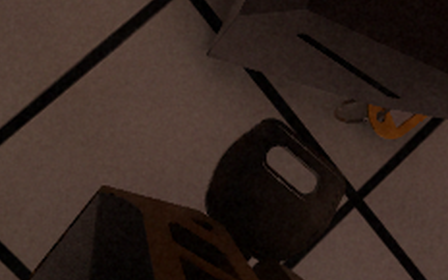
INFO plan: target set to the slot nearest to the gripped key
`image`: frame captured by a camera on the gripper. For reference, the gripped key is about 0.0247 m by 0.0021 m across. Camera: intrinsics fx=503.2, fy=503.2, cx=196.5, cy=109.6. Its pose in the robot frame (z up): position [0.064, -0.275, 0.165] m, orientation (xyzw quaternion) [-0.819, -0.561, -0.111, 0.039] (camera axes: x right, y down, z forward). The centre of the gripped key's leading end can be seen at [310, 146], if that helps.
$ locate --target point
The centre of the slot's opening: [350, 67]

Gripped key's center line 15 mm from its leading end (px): [261, 207]
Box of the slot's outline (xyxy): [294, 33, 403, 99]
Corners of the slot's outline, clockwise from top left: [294, 33], [306, 33], [403, 99], [389, 97]
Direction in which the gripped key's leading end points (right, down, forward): [0.64, -0.76, 0.06]
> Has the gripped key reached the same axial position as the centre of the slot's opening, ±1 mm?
No
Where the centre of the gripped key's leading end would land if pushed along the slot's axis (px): [350, 67]
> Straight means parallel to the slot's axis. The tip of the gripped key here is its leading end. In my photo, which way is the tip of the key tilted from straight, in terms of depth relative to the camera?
Away from the camera
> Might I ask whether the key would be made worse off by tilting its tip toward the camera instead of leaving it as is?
No
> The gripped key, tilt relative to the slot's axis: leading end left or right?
Right
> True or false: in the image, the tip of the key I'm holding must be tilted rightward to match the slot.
False
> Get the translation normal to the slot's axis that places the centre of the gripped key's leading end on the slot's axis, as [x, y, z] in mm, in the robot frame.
[0.2, 0.1, -0.4]
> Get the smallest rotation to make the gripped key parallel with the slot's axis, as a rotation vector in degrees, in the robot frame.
[-2, -1, 13]
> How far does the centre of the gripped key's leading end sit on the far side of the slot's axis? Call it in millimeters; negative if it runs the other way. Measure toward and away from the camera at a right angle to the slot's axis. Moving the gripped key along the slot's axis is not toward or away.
-0.4
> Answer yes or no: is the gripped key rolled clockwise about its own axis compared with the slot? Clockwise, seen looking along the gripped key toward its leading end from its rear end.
No
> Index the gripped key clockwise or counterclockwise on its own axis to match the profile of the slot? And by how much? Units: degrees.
17° clockwise
